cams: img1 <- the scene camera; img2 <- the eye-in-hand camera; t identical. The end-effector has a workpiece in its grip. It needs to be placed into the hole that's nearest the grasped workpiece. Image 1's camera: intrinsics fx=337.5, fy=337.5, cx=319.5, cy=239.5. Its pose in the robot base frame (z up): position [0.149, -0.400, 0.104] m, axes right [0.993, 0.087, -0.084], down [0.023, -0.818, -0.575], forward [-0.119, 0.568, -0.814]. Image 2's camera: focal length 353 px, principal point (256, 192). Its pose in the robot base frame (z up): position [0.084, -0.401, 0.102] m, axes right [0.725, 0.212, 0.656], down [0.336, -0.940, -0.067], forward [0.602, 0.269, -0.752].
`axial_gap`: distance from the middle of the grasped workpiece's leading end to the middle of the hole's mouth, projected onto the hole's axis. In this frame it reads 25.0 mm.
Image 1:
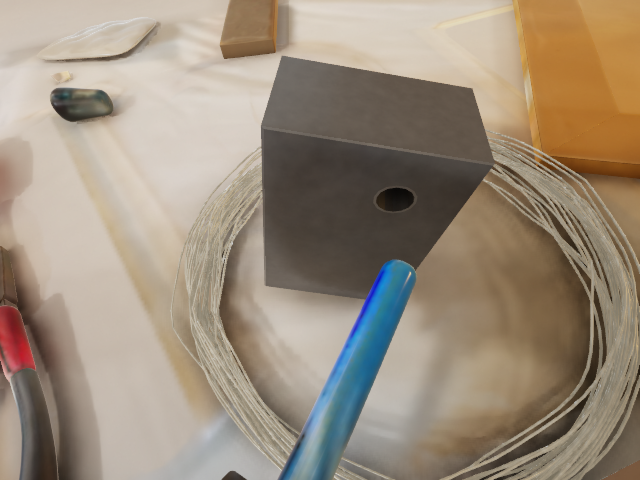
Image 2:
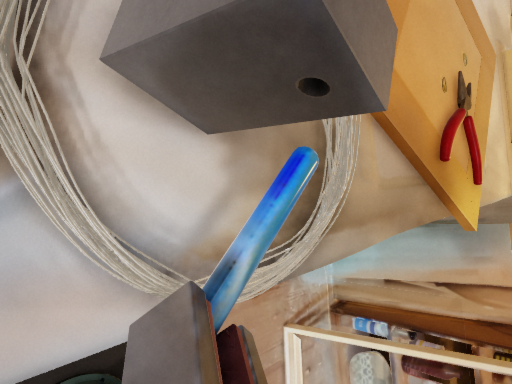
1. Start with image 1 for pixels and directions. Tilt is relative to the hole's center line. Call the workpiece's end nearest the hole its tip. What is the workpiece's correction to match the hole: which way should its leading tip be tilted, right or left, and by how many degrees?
Left, 24 degrees
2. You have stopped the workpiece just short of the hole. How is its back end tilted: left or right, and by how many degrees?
Left, 24°
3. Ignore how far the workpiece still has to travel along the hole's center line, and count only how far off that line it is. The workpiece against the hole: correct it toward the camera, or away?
away
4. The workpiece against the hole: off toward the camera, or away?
toward the camera
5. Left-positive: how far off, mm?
-1.1 mm
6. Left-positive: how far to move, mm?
1.1 mm
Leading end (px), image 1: (402, 266)
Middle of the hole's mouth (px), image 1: (394, 200)
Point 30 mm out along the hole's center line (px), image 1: (399, 289)
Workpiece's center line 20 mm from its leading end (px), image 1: (370, 335)
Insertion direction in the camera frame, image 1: [0.09, -0.82, 0.57]
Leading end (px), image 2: (309, 153)
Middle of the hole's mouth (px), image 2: (313, 87)
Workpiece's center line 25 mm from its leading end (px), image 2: (271, 212)
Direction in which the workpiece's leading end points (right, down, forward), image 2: [0.50, -0.73, 0.47]
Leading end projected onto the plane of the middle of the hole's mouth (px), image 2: (321, 85)
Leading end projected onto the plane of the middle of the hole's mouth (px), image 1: (398, 193)
